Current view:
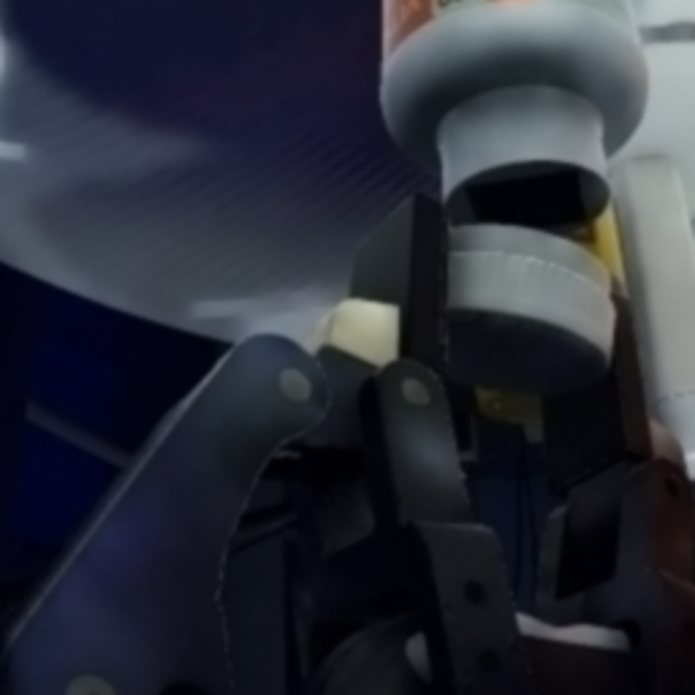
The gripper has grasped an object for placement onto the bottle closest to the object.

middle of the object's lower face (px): (513, 275)
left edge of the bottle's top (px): (443, 213)
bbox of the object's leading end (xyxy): [419, 224, 610, 317]
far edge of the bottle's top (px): (530, 243)
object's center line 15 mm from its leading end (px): (501, 347)
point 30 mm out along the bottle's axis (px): (544, 352)
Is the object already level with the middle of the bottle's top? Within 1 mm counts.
no
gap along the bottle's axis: 12 mm
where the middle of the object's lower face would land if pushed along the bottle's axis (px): (508, 218)
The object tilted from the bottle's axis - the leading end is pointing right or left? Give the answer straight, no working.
right
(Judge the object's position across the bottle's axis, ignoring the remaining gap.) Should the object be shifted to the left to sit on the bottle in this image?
No
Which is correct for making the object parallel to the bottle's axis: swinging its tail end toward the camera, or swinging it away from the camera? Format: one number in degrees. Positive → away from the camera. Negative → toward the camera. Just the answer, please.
3
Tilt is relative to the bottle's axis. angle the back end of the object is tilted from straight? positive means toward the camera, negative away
+3°
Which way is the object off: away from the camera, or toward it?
away
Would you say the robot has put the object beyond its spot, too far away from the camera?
Yes
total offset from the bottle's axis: 6 mm
